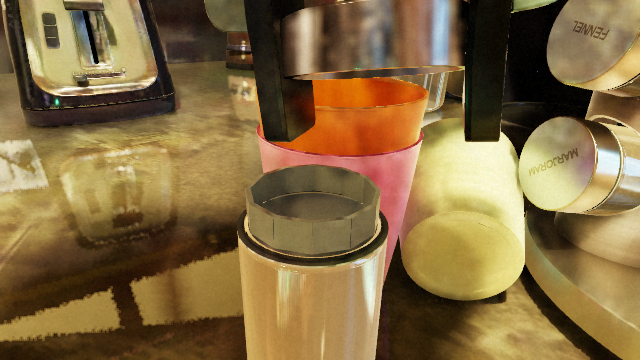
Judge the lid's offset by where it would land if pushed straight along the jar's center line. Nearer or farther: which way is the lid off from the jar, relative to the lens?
Nearer

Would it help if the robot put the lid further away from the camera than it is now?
Yes

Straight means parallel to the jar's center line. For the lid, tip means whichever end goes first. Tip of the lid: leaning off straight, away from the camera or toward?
Toward

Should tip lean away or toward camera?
away

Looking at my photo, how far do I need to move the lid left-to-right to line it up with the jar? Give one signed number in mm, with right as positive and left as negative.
-15 mm

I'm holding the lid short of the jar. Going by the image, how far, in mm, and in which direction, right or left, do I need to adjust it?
15 mm, left

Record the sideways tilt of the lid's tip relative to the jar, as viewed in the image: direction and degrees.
Right, 5°

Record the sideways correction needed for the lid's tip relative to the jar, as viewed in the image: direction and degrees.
Left, 5°
